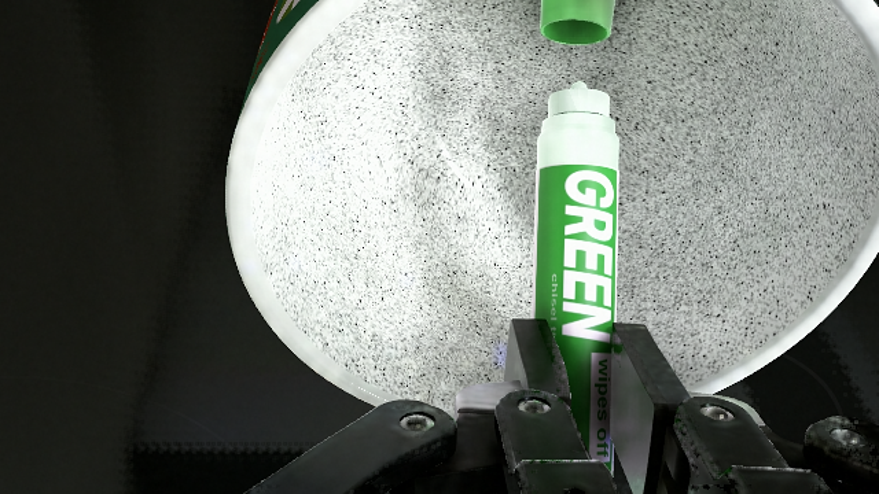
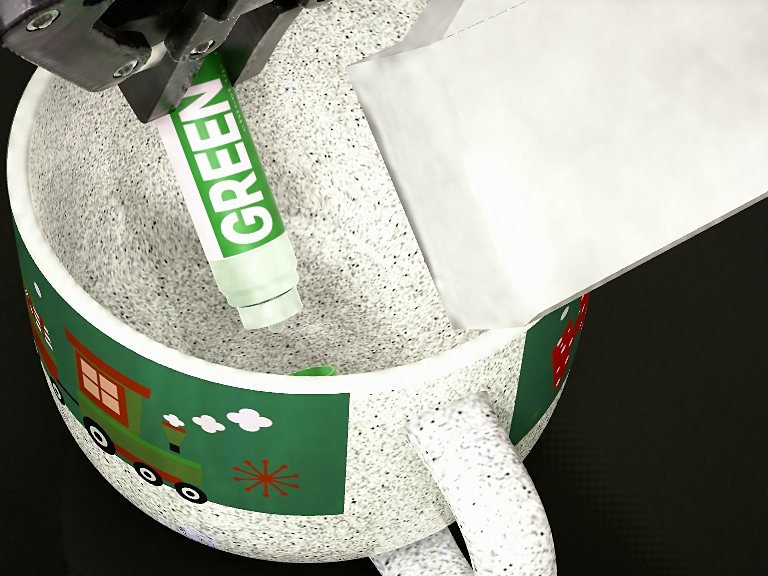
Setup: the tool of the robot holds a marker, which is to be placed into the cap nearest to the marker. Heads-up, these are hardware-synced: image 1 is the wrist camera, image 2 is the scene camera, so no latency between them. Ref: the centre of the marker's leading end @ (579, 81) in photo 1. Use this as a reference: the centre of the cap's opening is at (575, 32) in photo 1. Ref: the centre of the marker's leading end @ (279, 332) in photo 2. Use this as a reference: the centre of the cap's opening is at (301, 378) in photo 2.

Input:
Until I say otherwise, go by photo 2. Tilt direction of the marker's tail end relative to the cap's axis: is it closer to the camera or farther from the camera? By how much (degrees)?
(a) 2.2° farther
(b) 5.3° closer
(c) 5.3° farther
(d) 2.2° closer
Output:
d
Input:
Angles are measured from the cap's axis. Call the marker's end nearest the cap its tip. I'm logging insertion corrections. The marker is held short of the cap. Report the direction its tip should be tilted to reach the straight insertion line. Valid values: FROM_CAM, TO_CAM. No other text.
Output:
TO_CAM
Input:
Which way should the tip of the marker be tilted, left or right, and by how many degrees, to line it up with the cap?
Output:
Left, 2.8 degrees
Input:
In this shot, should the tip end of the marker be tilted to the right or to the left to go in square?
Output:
It should be tilted to the left.
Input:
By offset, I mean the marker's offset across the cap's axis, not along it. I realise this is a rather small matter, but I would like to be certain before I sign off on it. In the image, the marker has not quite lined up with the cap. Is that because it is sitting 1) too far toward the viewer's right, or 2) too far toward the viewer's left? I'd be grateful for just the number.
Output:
2
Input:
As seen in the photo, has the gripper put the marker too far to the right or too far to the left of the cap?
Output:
It has put it too far to the left.
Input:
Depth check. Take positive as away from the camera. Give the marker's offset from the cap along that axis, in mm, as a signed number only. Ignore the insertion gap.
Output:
-1.2
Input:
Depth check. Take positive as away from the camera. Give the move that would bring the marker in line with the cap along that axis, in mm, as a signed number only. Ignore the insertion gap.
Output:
+1.2
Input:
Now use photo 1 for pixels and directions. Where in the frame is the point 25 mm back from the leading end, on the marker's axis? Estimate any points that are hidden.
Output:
(576, 191)
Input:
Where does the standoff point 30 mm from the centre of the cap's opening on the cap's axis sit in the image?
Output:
(563, 161)
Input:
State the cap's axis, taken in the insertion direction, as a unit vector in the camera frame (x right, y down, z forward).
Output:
[0.11, -0.99, 0.11]
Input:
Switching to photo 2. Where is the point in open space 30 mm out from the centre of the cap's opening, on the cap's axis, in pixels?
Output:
(260, 248)
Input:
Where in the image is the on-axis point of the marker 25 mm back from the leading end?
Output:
(239, 225)
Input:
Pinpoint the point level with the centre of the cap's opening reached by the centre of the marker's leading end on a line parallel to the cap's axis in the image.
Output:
(295, 381)
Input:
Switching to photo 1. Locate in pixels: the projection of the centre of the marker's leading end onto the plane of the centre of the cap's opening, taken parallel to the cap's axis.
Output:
(583, 32)
